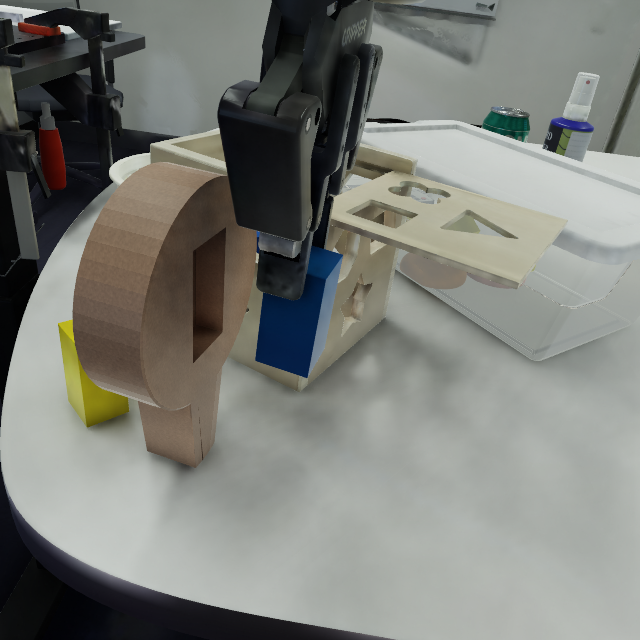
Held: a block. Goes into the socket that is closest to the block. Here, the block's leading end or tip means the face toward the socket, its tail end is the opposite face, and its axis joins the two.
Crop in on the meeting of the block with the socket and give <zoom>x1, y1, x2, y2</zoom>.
<zoom>100, 130, 390, 420</zoom>
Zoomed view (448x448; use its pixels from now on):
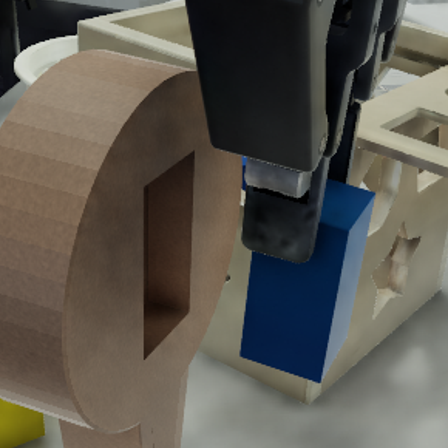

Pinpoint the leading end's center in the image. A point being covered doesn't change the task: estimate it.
[264, 263]

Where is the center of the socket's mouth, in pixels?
[168, 256]

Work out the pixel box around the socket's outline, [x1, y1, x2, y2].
[143, 149, 194, 361]

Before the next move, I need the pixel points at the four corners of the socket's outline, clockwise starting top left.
[143, 186], [194, 149], [189, 312], [143, 361]

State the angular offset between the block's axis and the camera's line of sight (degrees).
74

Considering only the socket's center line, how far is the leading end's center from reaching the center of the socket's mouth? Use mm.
28 mm

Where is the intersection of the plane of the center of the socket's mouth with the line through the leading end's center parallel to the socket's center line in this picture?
[187, 242]

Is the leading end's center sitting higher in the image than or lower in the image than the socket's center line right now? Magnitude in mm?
6 mm higher

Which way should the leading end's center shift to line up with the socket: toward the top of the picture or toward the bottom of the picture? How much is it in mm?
6 mm down

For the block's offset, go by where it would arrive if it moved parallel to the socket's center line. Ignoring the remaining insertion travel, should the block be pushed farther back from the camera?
No.

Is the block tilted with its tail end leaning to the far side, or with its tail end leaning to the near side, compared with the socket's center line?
far side

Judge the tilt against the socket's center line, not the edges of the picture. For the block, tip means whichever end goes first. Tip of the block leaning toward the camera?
Yes

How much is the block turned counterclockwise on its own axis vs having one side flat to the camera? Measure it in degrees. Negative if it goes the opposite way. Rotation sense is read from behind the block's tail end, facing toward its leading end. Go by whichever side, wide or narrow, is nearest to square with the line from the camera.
33

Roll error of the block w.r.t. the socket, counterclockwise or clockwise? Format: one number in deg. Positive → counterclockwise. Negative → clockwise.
1

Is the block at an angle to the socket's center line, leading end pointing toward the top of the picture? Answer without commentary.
yes

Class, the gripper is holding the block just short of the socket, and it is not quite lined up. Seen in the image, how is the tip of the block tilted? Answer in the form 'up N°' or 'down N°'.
up 2°
